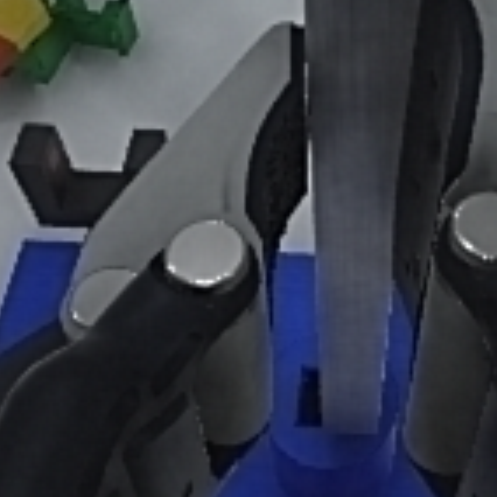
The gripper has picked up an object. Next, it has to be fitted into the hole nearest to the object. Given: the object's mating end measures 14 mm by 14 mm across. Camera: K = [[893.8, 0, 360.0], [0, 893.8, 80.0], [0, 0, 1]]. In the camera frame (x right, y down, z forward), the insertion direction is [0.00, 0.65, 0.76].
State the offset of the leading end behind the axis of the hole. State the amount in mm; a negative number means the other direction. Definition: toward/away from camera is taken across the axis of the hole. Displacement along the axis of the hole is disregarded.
-3
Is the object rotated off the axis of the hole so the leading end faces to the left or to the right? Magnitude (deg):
1° left
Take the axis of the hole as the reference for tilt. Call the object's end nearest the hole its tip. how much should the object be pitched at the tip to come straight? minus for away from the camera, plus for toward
+2°
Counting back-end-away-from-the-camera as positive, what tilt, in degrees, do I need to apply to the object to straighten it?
2 degrees
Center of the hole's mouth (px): (329, 397)
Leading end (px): (350, 406)
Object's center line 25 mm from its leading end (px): (352, 369)
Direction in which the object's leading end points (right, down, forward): [-0.02, 0.63, 0.78]
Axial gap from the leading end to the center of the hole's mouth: 1 mm
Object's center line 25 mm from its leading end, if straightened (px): (350, 366)
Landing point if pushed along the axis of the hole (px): (350, 407)
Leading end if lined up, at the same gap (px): (329, 396)
